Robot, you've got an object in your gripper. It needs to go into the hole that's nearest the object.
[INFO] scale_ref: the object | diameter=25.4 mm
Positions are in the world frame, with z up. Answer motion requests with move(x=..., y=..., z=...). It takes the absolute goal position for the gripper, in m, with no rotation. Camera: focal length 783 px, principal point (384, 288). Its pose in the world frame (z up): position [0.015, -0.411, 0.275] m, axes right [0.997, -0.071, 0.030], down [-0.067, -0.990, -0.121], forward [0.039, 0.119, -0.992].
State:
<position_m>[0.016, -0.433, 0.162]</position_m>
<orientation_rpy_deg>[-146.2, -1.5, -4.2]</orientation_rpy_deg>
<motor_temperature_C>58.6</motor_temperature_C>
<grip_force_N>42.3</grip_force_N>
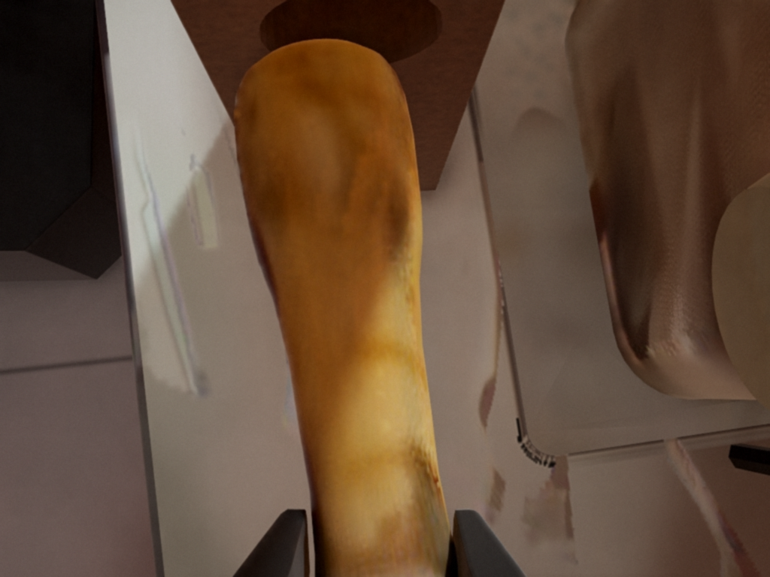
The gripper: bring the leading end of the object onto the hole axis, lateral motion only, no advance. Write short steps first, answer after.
Now at [0.016, -0.433, 0.162]
Move by [0.006, 0.000, -0.013]
x: 0.016 + 0.006 = 0.022
y: -0.433 + 0.000 = -0.433
z: 0.162 - 0.013 = 0.149
Answer: move(x=0.022, y=-0.433, z=0.149)
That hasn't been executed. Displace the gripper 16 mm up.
move(x=0.016, y=-0.433, z=0.178)
